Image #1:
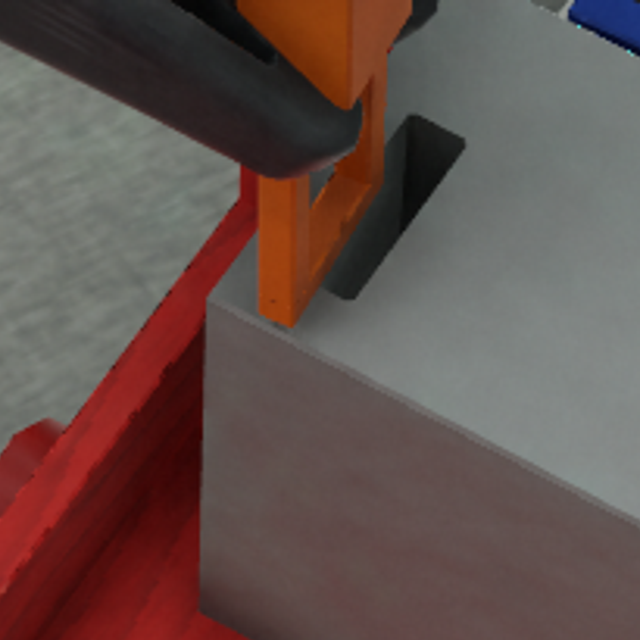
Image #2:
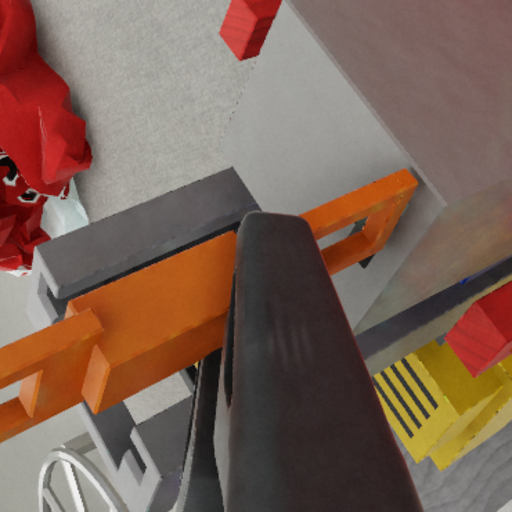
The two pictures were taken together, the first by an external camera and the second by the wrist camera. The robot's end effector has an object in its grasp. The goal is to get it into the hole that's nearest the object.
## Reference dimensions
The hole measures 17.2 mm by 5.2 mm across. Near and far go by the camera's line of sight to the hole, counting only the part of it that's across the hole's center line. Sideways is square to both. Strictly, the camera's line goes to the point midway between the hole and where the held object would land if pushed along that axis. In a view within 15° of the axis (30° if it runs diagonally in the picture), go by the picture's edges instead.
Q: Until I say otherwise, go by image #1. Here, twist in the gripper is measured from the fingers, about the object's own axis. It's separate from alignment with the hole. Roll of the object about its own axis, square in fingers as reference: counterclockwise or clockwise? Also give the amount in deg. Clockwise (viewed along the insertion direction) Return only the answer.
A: Clockwise, 1°
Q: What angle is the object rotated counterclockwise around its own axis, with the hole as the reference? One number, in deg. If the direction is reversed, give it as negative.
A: 4
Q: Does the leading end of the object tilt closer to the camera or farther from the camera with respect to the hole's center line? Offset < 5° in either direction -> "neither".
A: neither
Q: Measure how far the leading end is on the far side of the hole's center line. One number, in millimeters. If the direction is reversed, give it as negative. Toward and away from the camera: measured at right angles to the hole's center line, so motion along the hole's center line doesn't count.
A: -5
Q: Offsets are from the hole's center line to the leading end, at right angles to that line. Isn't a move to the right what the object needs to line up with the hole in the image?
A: Yes
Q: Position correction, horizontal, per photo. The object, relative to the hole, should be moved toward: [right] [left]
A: Right
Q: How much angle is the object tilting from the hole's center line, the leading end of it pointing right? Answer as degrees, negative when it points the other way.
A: 1
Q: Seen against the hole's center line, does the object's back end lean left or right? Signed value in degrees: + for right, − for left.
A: -1
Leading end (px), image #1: (321, 248)
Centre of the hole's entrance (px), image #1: (381, 206)
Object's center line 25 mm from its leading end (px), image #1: (324, 43)
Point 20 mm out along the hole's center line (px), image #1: (392, 47)
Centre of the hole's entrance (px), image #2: (375, 223)
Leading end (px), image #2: (394, 209)
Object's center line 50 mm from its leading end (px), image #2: (59, 369)
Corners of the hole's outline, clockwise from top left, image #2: (388, 173), (410, 203), (363, 270), (344, 242)
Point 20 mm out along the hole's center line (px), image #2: (262, 272)
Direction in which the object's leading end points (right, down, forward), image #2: [0.75, -0.24, 0.62]
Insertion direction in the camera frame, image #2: [0.77, -0.21, 0.61]
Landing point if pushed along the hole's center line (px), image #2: (398, 207)
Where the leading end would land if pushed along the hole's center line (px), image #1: (320, 255)
